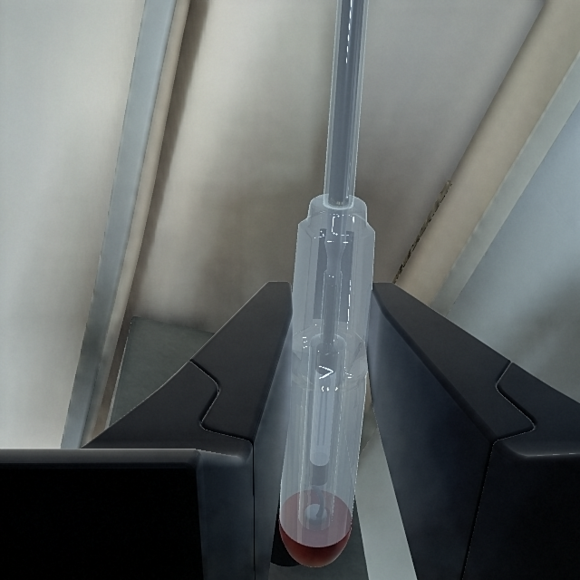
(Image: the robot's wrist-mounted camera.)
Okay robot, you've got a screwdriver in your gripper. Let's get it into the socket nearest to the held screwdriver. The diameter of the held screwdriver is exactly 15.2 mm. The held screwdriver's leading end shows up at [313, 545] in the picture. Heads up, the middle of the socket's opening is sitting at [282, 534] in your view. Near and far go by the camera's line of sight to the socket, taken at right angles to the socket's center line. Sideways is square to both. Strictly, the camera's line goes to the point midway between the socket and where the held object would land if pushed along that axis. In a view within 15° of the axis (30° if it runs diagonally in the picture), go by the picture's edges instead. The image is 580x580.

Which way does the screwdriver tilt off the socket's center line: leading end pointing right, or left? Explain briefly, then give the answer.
Leading end at [313, 545]
50 mm back along its center line: [327, 352]
If it were straight, that would be at [414, 385]
The difference has a component of 91.4 px left
At about 5.86 px/mm, that's 91.4 / 5.86 = 15.6 mm
Its rear end leans asin(15.6 / 50) = 18° that way, so its leading end points right
Answer: Right
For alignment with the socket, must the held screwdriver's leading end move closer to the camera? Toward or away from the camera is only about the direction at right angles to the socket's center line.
No
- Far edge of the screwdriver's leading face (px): [325, 524]
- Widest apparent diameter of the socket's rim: 69 px
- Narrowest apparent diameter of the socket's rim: 56 px
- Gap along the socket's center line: 15.2 mm
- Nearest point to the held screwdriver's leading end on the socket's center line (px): [303, 497]
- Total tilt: 18°
